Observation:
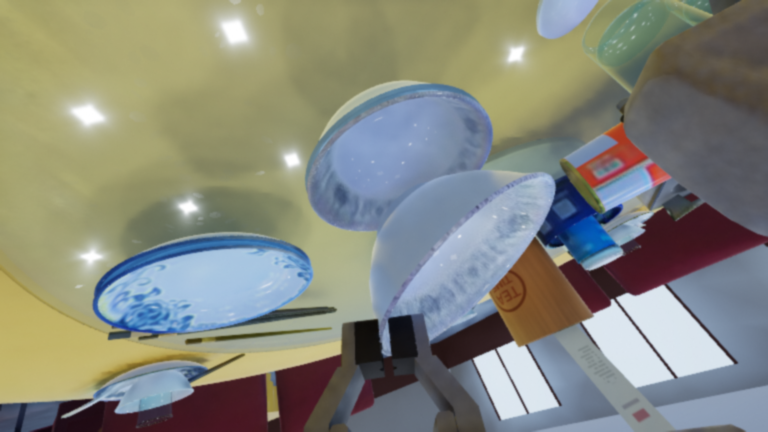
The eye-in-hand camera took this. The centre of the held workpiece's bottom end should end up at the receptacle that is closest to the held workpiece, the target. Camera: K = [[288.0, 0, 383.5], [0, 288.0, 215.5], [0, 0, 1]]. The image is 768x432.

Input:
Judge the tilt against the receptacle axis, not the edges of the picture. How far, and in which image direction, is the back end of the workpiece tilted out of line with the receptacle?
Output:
18.9° to the right

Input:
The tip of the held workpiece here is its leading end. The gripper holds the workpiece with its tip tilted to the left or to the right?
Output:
The tip is tilted to the left.

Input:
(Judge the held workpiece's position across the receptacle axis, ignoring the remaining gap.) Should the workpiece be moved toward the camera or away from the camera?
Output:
toward the camera

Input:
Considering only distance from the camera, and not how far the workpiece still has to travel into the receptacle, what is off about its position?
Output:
It is too far from the camera

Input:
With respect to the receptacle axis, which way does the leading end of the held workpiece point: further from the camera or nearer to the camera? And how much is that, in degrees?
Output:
Further, 3.6°

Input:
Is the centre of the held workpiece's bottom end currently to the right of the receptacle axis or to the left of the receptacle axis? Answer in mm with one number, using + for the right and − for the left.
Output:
-7

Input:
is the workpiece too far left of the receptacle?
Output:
yes
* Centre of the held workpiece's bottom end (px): [411, 218]
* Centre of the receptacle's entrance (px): [404, 178]
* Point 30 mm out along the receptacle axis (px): [424, 218]
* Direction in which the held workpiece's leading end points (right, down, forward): [-0.58, -0.59, 0.56]
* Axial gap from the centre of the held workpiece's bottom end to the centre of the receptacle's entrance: 23 mm
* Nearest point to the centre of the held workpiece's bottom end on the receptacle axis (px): [419, 208]
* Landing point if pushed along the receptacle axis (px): [397, 188]
